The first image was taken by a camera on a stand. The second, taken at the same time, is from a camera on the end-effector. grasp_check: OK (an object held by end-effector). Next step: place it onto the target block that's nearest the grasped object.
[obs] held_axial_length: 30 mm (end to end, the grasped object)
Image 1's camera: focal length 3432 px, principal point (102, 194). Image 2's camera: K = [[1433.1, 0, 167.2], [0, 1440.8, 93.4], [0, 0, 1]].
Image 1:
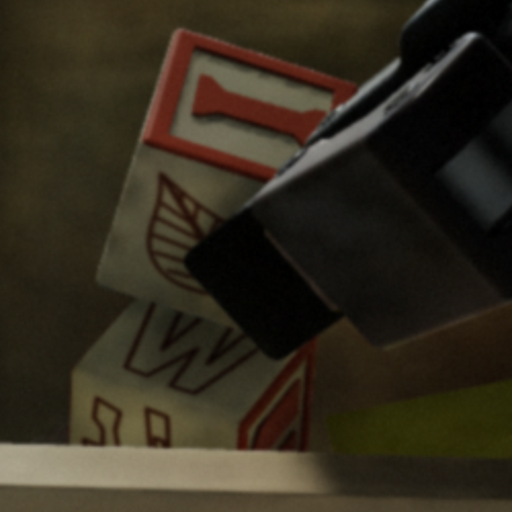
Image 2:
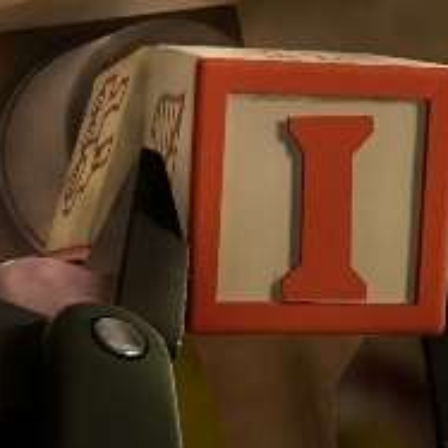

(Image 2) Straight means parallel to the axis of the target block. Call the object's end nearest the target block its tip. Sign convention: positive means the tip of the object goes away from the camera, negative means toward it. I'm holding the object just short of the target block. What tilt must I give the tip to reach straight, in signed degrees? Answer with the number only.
-9
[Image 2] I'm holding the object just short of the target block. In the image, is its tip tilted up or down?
Up
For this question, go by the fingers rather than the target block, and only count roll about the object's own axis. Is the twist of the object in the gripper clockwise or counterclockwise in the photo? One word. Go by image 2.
counterclockwise
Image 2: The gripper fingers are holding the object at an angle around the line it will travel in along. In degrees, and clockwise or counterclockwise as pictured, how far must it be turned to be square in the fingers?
21 degrees, clockwise
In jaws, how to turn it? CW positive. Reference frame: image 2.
+21°
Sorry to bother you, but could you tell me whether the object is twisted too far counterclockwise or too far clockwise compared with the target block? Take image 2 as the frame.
Counterclockwise
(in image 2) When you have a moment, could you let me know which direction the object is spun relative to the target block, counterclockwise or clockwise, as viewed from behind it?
Counterclockwise
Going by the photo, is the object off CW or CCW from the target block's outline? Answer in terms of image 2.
It's off 16° CCW.
